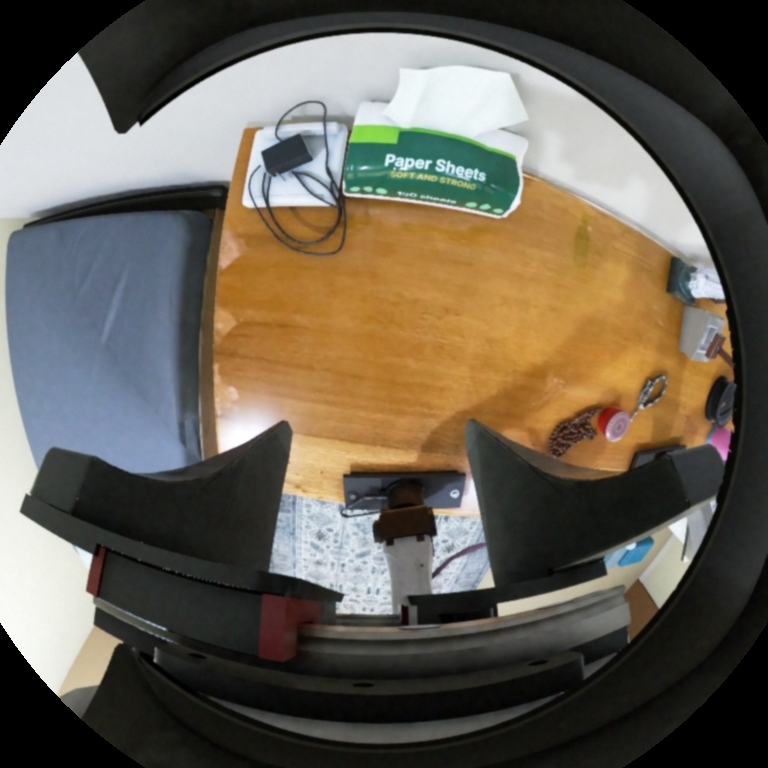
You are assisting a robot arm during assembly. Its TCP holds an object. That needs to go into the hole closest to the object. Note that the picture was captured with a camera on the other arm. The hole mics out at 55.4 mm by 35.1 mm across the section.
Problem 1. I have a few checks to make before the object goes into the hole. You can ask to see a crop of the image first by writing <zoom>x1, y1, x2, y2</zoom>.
<zoom>660, 290, 760, 390</zoom>
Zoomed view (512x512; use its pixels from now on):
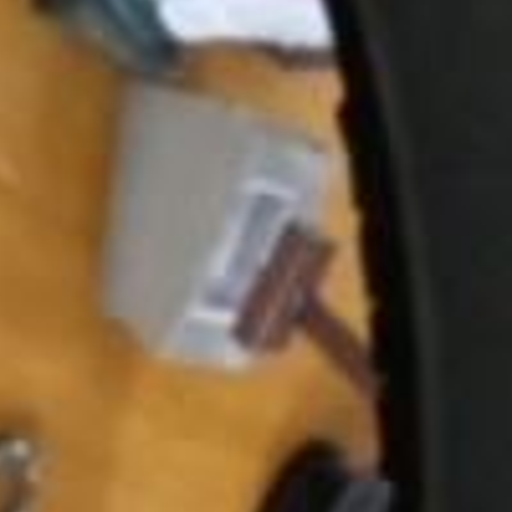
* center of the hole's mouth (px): [244, 253]
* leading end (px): [273, 278]
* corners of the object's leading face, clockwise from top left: [284, 217], [318, 223], [261, 334], [225, 333]
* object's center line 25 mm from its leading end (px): [312, 318]
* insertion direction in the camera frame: [0.03, -0.62, 0.79]
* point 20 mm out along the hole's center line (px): [274, 280]
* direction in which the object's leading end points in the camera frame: [-0.03, -0.66, 0.75]
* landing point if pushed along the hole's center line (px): [233, 242]
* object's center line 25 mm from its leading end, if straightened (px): [312, 315]
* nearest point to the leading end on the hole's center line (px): [283, 289]
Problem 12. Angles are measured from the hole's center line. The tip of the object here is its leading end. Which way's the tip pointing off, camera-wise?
Toward the camera.
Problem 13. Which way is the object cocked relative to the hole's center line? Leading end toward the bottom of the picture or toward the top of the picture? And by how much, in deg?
2 degrees up
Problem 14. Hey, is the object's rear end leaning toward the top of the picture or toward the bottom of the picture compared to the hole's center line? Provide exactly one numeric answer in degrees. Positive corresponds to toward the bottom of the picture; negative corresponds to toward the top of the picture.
+2
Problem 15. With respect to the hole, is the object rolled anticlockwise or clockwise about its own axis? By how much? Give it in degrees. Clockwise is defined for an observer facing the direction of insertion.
1 degree anticlockwise
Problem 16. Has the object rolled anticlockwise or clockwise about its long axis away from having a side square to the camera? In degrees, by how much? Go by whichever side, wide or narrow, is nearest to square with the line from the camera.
16 degrees anticlockwise
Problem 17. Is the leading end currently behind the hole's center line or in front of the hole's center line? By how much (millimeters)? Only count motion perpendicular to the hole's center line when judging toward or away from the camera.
Hard to tell from this view: somewhere between 21 mm in front and 2 mm in front. A closer look or another angle would help.
